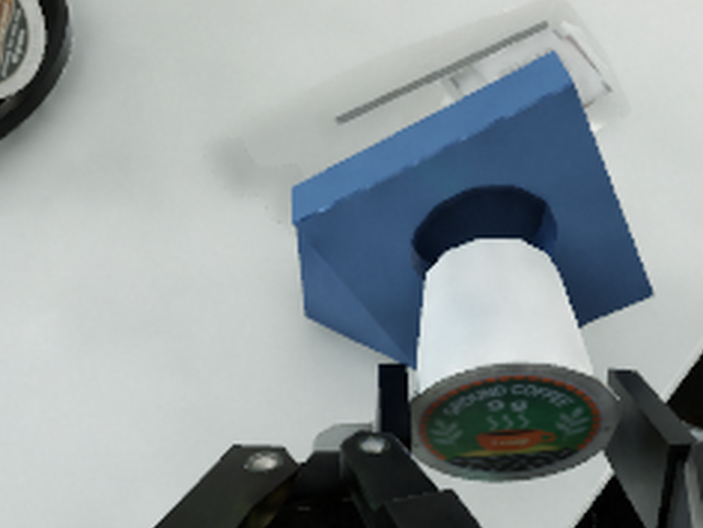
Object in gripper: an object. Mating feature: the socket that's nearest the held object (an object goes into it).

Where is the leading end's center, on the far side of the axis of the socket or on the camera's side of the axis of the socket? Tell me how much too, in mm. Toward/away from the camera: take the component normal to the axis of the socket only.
far side, 12.0 mm
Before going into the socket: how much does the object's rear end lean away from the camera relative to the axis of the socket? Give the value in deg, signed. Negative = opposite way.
0.4
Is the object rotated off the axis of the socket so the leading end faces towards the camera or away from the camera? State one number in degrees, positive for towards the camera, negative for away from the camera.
0.4
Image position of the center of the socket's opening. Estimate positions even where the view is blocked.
(484, 245)
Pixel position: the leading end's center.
(490, 285)
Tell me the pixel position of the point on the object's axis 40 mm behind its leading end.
(506, 408)
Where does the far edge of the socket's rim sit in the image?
(499, 294)
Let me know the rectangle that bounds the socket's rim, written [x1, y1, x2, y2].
[411, 185, 558, 298]
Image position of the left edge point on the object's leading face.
(425, 298)
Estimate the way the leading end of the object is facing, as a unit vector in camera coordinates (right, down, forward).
[0.01, -0.72, 0.70]
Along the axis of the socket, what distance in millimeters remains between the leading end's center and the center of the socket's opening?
3.0 mm
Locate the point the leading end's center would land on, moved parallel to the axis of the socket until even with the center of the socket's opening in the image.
(488, 277)
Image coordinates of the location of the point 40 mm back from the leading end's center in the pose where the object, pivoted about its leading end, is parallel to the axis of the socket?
(526, 403)
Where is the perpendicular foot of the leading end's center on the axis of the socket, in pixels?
(486, 253)
